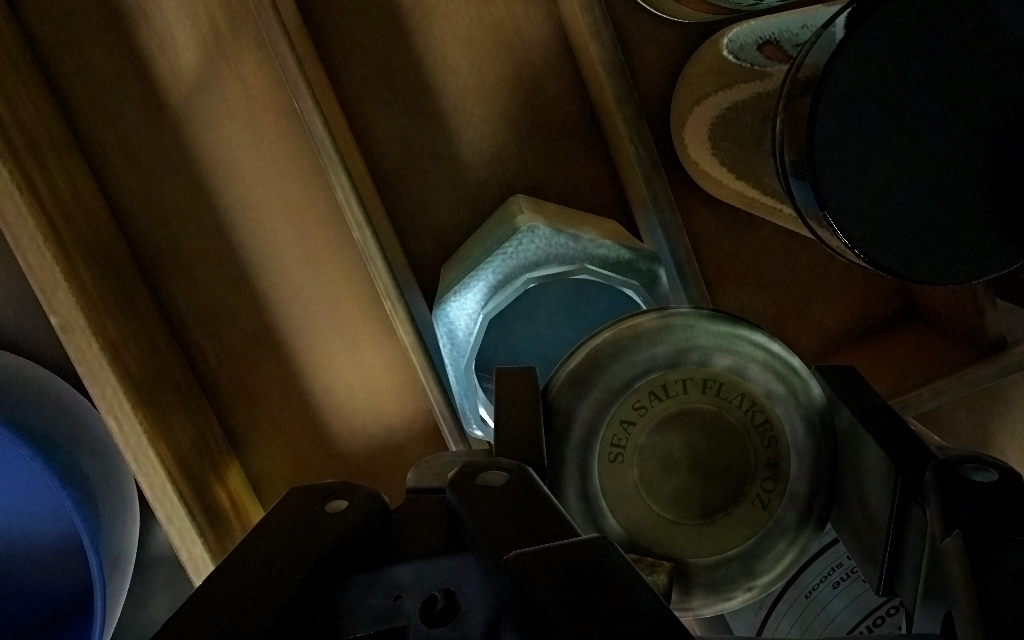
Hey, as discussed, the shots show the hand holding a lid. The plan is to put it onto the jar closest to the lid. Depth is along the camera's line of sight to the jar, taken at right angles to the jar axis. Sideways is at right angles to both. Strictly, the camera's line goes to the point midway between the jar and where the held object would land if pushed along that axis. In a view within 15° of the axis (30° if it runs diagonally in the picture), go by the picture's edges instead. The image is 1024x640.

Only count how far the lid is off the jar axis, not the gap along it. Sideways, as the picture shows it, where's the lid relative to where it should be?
Too far right
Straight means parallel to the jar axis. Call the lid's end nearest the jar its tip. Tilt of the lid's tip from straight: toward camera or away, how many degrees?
Away, 9°
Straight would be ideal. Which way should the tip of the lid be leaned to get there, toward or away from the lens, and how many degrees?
Toward the lens, 9°
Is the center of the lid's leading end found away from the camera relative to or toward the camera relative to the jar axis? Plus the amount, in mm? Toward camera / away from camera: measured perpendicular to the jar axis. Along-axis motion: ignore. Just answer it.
Away, 10.2 mm
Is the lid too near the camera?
No
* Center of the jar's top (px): [575, 376]
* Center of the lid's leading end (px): [678, 458]
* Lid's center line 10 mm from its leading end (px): [691, 472]
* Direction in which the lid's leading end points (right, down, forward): [-0.04, -0.08, 1.00]
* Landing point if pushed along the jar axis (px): [640, 398]
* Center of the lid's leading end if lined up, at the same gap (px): [600, 433]
